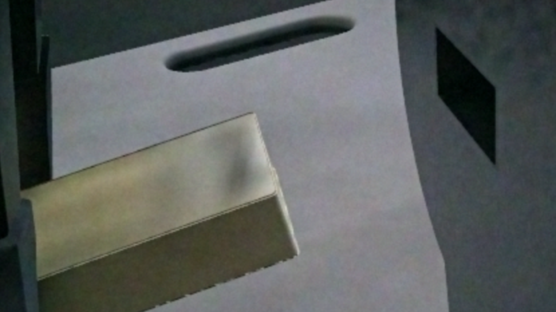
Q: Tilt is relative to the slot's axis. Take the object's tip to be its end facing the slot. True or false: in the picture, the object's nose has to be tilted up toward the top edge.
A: False

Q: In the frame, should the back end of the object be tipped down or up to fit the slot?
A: up

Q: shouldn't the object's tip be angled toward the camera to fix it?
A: no

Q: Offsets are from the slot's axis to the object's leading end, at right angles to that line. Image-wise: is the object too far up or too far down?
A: Too far down

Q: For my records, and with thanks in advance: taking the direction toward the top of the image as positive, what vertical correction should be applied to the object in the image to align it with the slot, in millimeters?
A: +7.6 mm

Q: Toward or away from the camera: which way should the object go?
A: Away from the camera

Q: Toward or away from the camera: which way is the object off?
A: Toward the camera

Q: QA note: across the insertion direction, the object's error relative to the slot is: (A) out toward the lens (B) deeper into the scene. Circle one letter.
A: A
